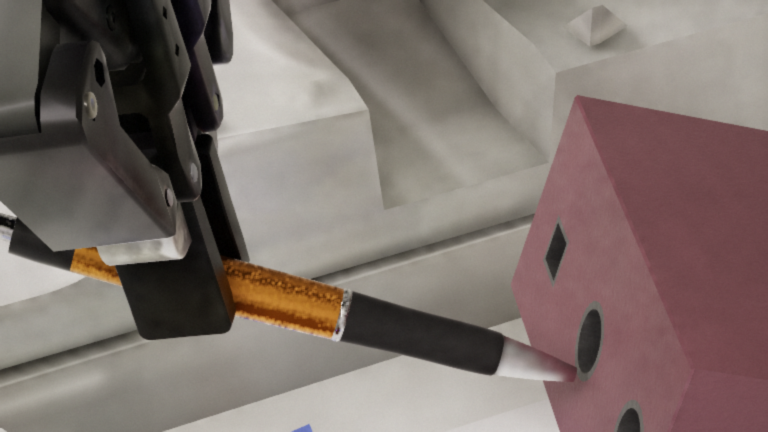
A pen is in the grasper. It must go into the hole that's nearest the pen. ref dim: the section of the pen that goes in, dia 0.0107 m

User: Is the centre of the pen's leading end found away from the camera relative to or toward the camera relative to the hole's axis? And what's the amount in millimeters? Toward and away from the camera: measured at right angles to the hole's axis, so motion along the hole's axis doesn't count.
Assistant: Toward, 4.7 mm

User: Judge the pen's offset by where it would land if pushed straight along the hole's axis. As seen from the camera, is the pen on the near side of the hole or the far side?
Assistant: near

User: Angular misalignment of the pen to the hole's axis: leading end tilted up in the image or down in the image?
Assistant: Down

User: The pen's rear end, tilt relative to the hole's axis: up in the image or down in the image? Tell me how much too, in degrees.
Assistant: Up, 5 degrees

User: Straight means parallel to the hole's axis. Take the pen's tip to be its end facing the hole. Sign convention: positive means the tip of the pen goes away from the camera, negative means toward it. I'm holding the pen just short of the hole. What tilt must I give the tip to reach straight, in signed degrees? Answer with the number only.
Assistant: 9

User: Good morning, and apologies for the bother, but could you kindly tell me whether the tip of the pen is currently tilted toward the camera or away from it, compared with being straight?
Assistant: Toward

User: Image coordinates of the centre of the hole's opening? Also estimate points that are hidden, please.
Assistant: (589, 341)

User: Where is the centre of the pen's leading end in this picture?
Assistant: (574, 374)

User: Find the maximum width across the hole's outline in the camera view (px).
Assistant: 65 px

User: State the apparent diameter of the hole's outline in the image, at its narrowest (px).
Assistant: 21 px

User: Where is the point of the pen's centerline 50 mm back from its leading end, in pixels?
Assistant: (363, 320)

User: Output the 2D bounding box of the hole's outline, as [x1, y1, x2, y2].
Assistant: [577, 309, 601, 373]

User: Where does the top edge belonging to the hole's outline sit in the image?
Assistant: (594, 309)

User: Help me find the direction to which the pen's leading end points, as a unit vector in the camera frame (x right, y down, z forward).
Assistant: [0.96, 0.25, 0.09]

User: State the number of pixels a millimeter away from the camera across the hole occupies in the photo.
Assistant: 1.4

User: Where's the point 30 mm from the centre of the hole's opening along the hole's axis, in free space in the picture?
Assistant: (466, 321)

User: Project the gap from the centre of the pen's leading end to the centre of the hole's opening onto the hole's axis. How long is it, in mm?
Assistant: 3.8 mm

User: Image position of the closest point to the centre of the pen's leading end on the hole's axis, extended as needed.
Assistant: (573, 338)

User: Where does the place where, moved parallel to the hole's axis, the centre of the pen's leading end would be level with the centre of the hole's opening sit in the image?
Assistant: (590, 377)
